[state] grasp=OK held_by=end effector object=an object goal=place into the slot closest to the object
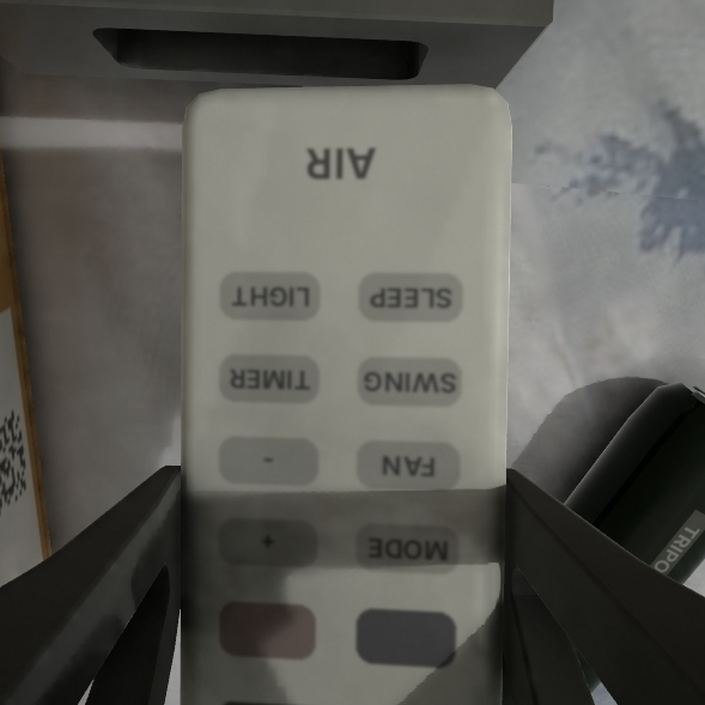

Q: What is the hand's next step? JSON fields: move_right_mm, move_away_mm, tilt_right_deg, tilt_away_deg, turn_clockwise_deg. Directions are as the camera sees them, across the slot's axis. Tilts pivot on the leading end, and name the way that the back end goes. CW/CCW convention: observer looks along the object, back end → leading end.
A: {"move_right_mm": -12.6, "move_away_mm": 3.1, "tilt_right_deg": -2, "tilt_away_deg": 1, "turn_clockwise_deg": 6}
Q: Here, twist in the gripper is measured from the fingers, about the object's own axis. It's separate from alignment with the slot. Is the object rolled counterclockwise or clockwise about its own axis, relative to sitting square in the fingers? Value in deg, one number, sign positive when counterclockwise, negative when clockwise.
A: +7
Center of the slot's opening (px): (264,56)
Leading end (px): (347,97)
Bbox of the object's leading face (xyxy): [189, 77, 502, 114]
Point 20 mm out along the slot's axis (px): (260,188)
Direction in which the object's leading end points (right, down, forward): [0.01, -1.00, -0.03]
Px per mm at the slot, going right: 6.6
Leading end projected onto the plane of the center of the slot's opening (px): (349,53)
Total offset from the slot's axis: 13.0 mm
